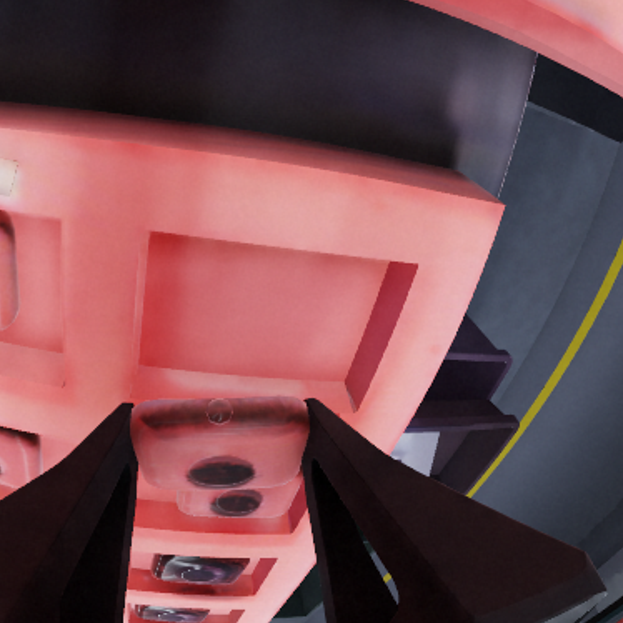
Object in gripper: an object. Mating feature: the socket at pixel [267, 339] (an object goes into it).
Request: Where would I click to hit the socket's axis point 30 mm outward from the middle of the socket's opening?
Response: [285, 438]

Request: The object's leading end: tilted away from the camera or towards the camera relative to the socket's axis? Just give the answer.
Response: Towards

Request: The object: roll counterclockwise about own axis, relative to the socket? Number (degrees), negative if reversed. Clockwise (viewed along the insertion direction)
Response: +9.7

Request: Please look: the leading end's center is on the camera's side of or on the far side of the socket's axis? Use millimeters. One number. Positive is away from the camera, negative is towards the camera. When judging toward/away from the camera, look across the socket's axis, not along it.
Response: +23.4

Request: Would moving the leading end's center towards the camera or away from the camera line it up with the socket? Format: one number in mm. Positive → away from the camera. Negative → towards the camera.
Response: -23.4

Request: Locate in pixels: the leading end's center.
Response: [219, 434]

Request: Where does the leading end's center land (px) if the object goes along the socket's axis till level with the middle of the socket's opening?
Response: [218, 413]

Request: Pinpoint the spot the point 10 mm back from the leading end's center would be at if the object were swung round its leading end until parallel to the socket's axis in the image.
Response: [220, 466]

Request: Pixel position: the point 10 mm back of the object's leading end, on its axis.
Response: [220, 469]

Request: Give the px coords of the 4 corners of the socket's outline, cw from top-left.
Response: [140, 228], [419, 262], [356, 413], [128, 398]

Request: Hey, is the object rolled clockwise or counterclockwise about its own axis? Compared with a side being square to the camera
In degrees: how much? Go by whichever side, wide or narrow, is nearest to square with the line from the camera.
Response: Clockwise, 0.4°
